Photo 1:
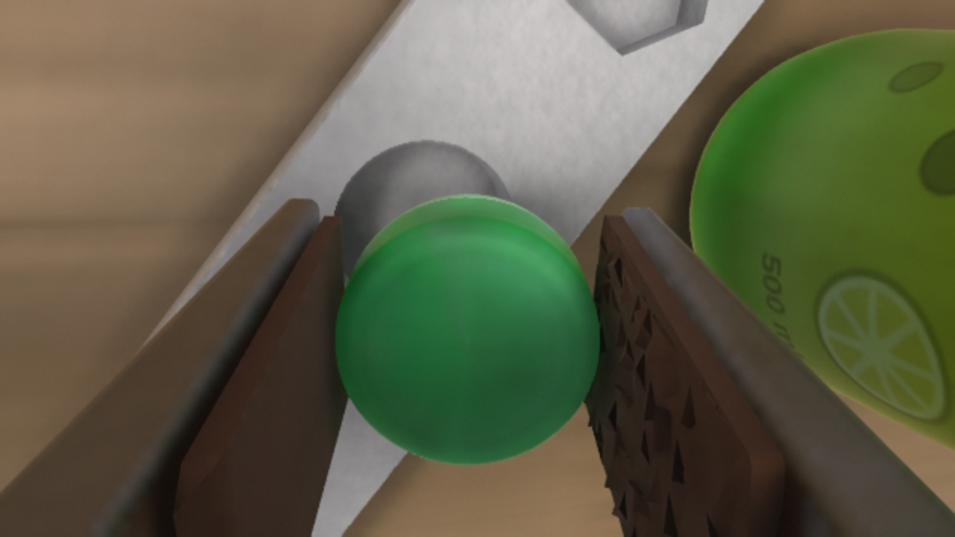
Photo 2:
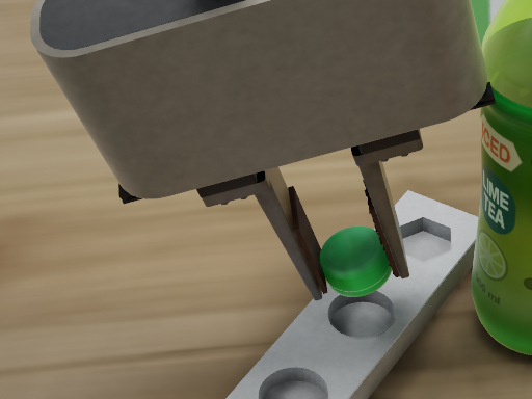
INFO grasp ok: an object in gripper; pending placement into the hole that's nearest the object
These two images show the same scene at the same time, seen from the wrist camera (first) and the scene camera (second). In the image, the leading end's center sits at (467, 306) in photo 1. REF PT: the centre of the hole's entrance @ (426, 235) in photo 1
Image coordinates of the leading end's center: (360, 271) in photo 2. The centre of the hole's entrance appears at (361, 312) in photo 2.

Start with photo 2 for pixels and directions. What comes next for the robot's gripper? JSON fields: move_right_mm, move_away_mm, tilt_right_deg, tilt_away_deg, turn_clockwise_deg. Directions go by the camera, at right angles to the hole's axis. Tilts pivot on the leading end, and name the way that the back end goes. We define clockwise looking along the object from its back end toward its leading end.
{"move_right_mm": -0.2, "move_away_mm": 2.6, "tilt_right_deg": 14, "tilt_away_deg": 2, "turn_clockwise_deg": 0}
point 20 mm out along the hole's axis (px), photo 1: (452, 267)
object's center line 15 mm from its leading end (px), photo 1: (467, 351)
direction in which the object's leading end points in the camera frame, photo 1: [-0.01, -0.28, 0.96]
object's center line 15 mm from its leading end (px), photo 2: (351, 249)
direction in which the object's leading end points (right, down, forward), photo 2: [0.31, 0.69, 0.66]
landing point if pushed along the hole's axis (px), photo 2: (362, 316)
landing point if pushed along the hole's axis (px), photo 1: (426, 250)
